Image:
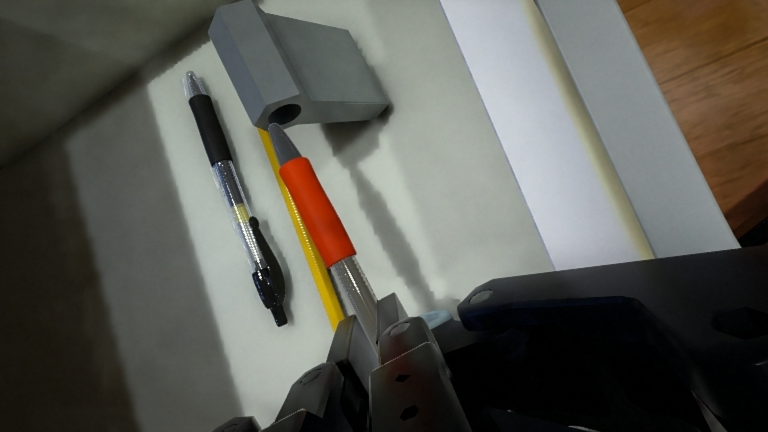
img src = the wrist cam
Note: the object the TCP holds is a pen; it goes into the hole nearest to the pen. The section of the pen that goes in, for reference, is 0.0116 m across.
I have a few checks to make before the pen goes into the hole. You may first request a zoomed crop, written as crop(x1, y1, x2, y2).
crop(200, 50, 360, 210)
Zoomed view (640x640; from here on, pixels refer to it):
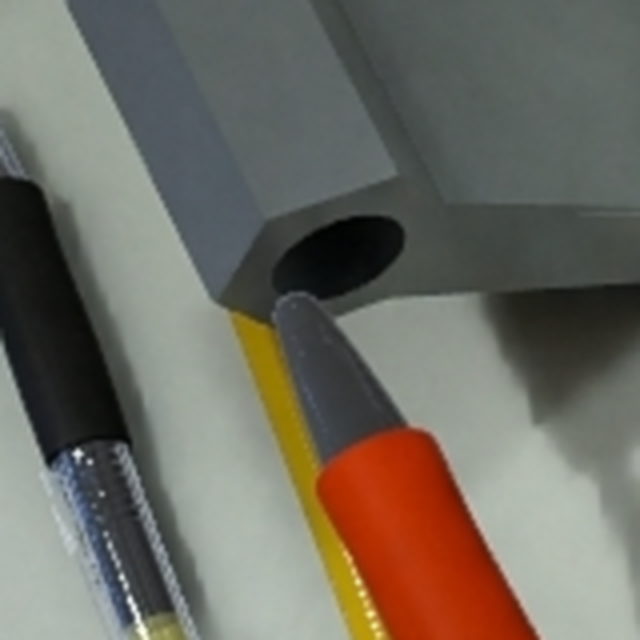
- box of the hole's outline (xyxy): [271, 214, 405, 302]
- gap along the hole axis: 0.8 mm
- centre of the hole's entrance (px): [339, 259]
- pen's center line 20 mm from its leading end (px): [387, 489]
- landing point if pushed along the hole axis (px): [289, 296]

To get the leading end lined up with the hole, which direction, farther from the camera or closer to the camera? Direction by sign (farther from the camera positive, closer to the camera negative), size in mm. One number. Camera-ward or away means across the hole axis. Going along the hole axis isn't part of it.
-2.3

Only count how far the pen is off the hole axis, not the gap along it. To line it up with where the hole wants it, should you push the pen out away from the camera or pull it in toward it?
Pull in
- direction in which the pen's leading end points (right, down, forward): [-0.47, -0.86, 0.19]
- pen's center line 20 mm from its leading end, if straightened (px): [386, 492]
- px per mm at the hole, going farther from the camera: 5.6

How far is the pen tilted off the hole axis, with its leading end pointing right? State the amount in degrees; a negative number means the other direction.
0
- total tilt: 1 degree
